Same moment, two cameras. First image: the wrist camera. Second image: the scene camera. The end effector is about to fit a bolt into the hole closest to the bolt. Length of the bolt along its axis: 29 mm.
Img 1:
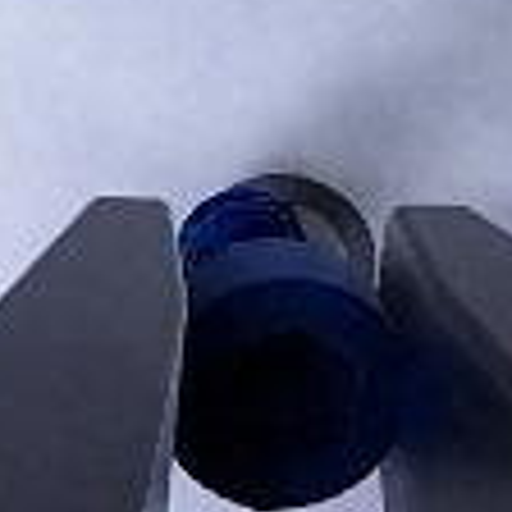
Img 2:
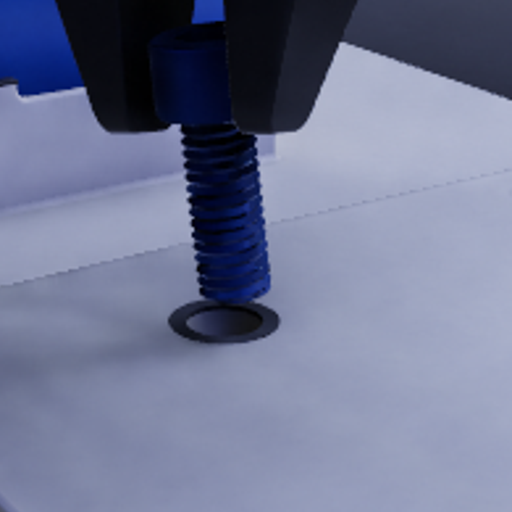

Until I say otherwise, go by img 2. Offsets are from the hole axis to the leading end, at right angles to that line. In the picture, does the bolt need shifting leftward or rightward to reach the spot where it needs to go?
It needs shifting leftward.

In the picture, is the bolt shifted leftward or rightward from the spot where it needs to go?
It's shifted rightward.

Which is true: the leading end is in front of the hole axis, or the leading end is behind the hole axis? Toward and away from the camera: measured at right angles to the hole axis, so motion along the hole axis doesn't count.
in front

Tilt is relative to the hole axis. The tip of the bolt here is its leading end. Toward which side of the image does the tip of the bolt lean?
Right

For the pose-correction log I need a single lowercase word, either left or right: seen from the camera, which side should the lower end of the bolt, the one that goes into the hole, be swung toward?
left

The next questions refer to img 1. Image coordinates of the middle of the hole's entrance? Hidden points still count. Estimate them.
(279, 266)

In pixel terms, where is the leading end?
(239, 248)

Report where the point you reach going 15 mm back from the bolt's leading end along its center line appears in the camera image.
(260, 318)

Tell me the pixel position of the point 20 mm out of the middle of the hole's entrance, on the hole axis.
(272, 374)

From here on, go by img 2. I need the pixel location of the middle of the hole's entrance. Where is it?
(224, 320)

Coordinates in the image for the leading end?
(235, 290)

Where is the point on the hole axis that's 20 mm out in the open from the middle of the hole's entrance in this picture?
(226, 148)

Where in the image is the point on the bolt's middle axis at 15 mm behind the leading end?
(220, 158)

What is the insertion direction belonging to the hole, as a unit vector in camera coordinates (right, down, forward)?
[-0.10, 0.93, 0.35]

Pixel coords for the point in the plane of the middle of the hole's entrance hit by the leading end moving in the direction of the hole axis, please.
(235, 333)

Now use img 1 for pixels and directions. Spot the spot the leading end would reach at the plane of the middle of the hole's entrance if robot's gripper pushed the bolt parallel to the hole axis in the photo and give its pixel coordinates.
(242, 225)
